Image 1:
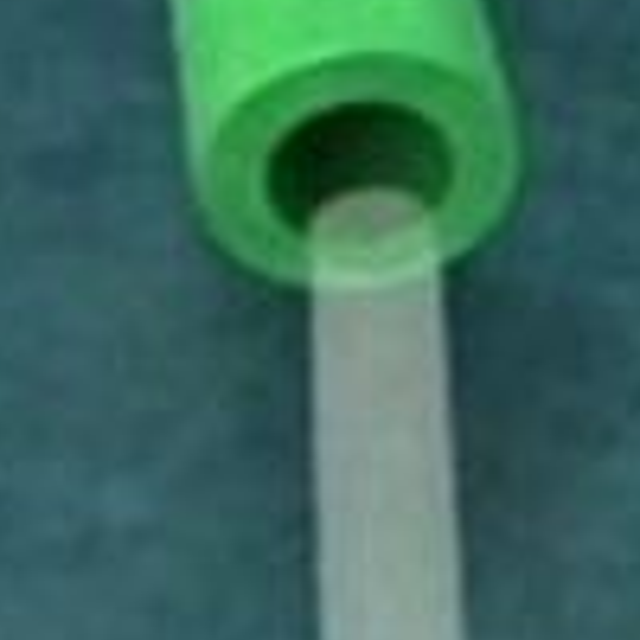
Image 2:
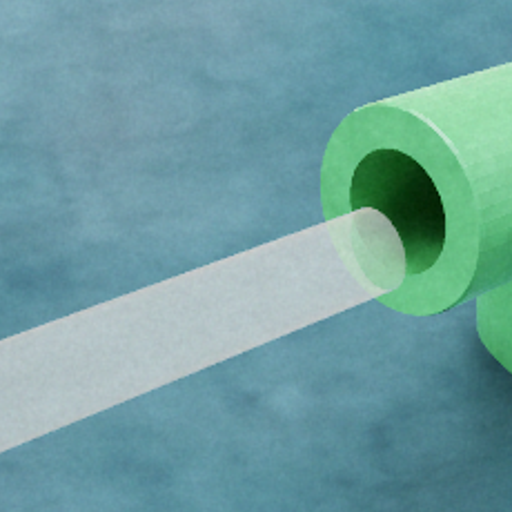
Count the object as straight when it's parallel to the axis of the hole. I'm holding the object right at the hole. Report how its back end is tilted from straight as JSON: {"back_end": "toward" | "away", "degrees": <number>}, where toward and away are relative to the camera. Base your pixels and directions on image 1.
{"back_end": "away", "degrees": 5}
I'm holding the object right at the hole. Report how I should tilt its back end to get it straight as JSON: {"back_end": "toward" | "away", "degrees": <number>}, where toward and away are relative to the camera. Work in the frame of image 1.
{"back_end": "toward", "degrees": 5}
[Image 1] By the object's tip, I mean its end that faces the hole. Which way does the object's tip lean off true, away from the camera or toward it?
Toward
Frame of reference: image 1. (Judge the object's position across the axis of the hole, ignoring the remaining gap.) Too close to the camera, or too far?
Too far.
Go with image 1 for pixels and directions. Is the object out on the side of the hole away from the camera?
Yes
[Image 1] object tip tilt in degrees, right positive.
6
